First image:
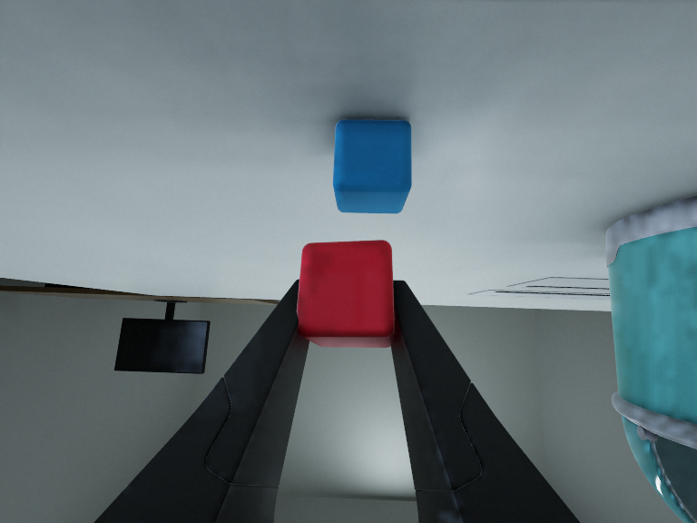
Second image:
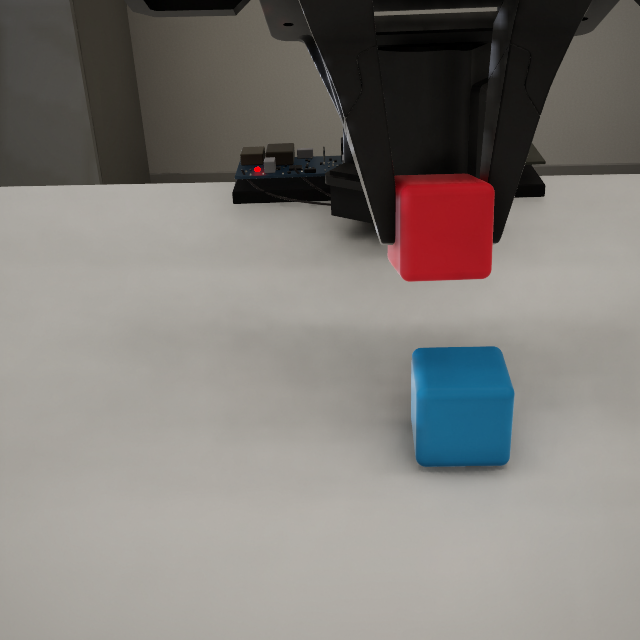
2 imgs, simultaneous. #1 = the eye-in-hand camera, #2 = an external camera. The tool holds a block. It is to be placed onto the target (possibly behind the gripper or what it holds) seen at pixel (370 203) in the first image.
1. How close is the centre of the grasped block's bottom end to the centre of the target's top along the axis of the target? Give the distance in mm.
22.9 mm

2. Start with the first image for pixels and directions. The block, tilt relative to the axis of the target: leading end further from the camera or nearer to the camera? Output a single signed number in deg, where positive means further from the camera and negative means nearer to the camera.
12

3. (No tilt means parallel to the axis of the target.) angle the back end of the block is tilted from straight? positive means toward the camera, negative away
+12°

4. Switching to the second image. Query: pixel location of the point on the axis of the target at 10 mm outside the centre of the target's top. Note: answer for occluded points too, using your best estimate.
[462, 334]

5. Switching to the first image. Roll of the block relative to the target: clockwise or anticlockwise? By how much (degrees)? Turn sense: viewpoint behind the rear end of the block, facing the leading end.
7° anticlockwise

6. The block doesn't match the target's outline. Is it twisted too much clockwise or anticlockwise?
anticlockwise

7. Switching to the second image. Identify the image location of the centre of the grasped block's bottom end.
[437, 271]

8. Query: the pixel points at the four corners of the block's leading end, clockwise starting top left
[387, 263], [468, 260], [492, 280], [402, 284]

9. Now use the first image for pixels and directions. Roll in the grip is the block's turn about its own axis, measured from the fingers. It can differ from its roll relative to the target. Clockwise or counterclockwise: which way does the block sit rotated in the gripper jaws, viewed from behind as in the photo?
Counterclockwise

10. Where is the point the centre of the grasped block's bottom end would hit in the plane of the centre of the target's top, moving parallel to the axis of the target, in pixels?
[353, 187]

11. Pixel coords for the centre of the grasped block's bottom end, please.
[351, 256]

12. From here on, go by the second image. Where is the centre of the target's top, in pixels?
[461, 366]

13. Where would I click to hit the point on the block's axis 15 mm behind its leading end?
[438, 218]

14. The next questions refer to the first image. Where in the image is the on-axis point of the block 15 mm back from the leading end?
[350, 303]

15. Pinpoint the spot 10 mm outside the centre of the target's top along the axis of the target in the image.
[370, 229]

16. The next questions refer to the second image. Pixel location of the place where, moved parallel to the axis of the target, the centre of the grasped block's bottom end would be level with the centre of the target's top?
[435, 342]

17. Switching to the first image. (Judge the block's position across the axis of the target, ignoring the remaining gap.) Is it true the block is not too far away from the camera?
Yes

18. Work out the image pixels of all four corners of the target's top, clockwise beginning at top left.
[333, 188], [411, 190], [400, 215], [338, 214]

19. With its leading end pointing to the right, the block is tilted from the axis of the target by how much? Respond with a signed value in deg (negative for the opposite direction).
-1

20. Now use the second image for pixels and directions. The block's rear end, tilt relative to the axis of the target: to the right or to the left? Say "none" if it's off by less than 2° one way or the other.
none
